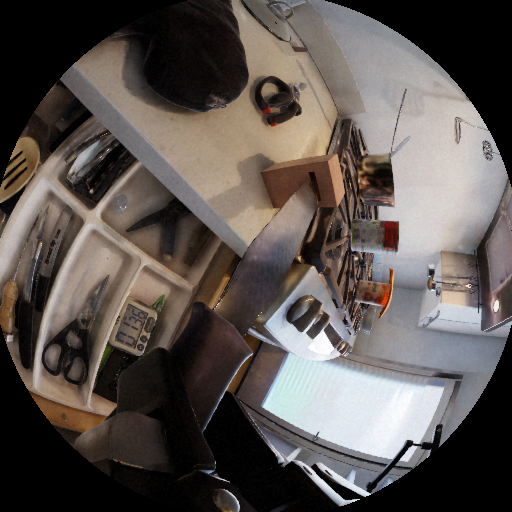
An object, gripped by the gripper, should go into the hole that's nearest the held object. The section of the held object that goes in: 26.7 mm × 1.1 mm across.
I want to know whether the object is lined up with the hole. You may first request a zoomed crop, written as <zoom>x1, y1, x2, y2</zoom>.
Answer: <zoom>240, 140, 340, 240</zoom>
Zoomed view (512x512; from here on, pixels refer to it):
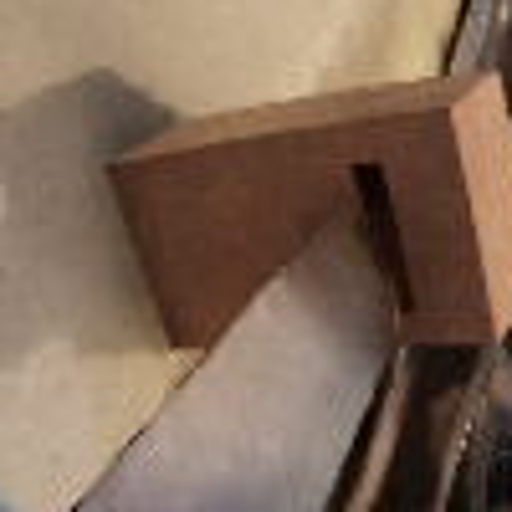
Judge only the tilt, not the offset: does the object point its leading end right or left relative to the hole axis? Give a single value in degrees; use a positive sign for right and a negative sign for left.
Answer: -8
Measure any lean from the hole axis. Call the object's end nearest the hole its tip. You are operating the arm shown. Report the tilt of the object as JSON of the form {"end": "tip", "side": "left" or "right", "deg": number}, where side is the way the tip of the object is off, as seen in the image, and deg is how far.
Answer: {"end": "tip", "side": "left", "deg": 8}
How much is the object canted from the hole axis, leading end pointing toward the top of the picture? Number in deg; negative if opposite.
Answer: -6
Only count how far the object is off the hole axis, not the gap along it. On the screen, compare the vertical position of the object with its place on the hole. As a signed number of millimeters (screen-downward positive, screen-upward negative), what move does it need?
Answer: -2 mm
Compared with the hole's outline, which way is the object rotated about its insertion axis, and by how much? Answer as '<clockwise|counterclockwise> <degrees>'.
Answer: counterclockwise 13
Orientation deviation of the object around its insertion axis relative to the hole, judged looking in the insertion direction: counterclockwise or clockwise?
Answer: counterclockwise
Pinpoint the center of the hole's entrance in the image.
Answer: [385, 240]
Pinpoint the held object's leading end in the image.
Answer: [377, 252]
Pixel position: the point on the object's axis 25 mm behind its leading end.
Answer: [353, 296]
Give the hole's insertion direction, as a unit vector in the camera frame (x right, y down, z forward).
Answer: [0.56, -0.63, 0.54]
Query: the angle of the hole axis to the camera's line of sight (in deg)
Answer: 29°
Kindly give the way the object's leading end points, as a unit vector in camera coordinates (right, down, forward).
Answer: [0.43, -0.61, 0.66]
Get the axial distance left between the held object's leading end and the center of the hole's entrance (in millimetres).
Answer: 2 mm
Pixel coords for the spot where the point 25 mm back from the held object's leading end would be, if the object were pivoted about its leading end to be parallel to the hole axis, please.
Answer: [330, 302]
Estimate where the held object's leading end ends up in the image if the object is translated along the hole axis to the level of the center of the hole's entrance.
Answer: [380, 249]
